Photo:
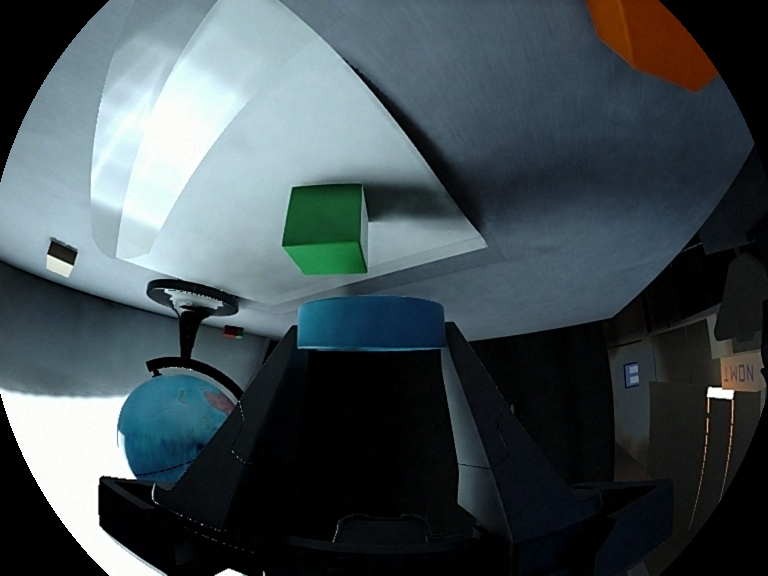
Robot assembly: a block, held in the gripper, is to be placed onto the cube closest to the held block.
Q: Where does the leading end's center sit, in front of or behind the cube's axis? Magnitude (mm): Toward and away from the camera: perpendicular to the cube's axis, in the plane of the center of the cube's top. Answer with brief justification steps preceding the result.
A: Leading end at x=371, y=310, cube at x=327, y=261
Gap along the axis ≈ 16.6 mm
Pushed straight on, it lands at x=371, y=267
Its miss has a component of 4.1 px away from the viewer
Scale that way ≈ 1.08 px/mm
Offset = 4.1 / 1.08 = 3.8 mm
So: Behind, 3.8 mm

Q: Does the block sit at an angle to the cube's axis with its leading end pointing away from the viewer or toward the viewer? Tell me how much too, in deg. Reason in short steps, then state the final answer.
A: Leading end at x=371, y=310
10 mm back along its center line: x=371, y=338
If it were straight, that would be at x=371, y=337
The difference has a component of 0.4 px away from the viewer
At about 0.47 px/mm, that's 0.4 / 0.47 = 0.9 mm
Its back end leans asin(0.9 / 10) = 5° that way, so its leading end points toward the viewer
So: Toward, 5°

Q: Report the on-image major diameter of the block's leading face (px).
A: 145 px

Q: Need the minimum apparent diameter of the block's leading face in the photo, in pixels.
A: 25 px

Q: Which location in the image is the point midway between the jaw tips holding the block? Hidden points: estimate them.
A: x=375, y=327
